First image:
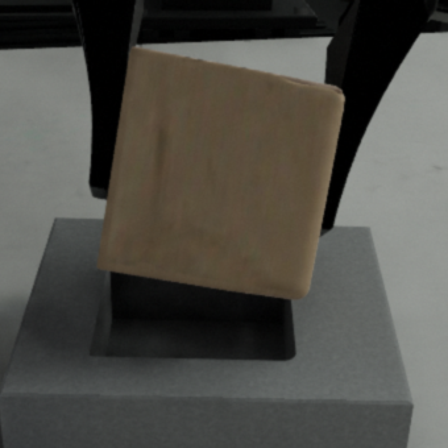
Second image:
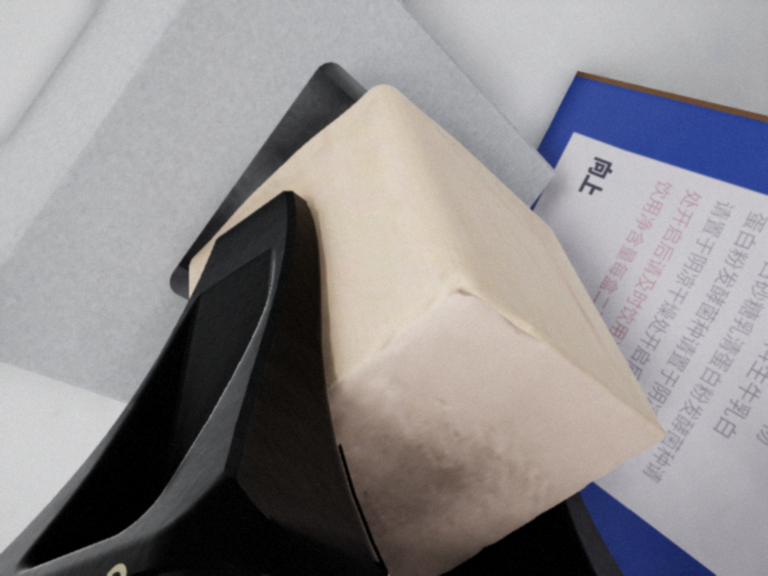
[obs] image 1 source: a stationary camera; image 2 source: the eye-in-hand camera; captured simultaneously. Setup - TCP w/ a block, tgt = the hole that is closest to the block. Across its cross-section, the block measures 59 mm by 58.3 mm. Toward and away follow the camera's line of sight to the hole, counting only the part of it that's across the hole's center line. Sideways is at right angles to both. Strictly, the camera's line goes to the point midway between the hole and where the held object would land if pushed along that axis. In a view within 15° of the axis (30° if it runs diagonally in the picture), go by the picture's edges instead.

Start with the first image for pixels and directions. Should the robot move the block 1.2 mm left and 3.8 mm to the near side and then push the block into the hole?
Not yet. That move goes the wrong way. Swing the block's tail end 9° left and 22° to the near side, pivoting on its leading end. Move the block 1.2 mm left and 3.8 mm to the far side. Then push it straight in.
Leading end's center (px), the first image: (200, 272)
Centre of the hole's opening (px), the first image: (196, 304)
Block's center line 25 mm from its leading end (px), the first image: (214, 190)
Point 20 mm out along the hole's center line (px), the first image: (197, 248)
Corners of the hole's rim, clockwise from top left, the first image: (109, 255), (287, 260), (296, 361), (88, 356)
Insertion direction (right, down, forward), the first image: [-0.05, 0.84, 0.54]
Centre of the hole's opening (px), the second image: (335, 234)
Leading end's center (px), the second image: (374, 243)
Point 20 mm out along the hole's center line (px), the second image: (382, 271)
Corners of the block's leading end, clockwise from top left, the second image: (180, 259), (380, 68), (552, 228), (369, 369)
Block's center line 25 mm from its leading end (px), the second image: (397, 322)
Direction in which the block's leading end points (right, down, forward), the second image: [-0.19, -0.67, 0.72]
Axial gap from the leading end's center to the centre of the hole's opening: 13.8 mm
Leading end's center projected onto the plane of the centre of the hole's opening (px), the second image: (342, 218)
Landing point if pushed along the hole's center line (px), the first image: (199, 310)
